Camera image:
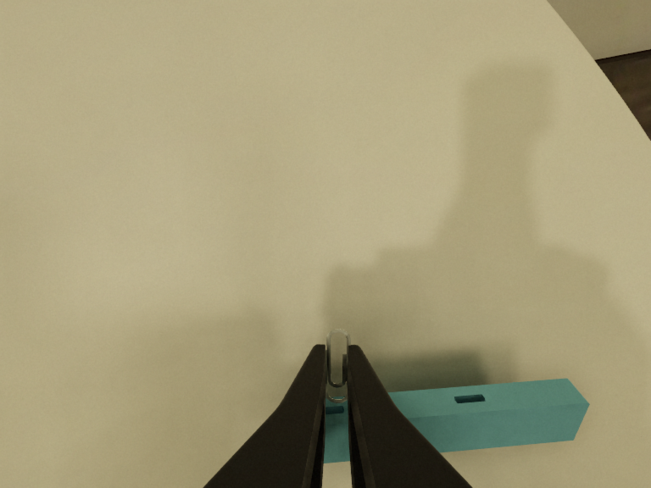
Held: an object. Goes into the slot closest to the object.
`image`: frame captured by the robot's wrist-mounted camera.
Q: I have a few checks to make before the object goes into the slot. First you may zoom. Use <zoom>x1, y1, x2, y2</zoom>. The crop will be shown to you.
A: <zoom>260, 300, 390, 430</zoom>
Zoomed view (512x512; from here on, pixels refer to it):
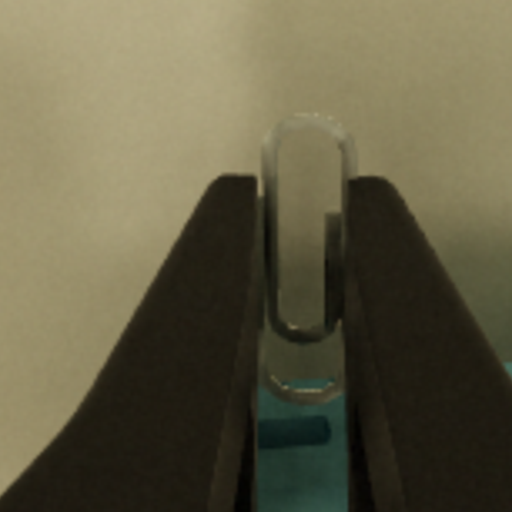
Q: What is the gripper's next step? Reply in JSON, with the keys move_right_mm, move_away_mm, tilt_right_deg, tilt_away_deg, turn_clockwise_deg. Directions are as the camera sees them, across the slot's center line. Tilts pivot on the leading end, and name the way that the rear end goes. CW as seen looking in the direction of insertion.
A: {"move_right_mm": -2.6, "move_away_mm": -2.2, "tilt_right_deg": 0, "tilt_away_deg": -1, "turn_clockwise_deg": -11}
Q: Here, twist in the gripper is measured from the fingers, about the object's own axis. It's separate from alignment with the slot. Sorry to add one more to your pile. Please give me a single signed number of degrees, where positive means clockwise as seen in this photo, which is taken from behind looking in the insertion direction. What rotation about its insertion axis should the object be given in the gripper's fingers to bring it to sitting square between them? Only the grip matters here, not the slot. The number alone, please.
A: -5.0
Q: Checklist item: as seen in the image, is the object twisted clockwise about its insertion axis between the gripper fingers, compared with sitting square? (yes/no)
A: Yes
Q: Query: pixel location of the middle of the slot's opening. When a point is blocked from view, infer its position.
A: (269, 434)
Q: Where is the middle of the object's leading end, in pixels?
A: (302, 403)
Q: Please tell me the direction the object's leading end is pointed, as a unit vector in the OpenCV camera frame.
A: [0.01, 0.89, 0.45]
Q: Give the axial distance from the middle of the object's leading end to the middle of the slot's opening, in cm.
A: 0.08 cm
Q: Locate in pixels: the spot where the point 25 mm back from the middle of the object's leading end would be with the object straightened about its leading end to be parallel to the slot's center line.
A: (302, 162)
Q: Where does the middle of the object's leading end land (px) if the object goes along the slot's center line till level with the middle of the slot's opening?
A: (302, 410)
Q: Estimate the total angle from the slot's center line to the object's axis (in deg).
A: 0.6°
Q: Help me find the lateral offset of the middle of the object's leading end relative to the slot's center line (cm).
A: 0.34 cm
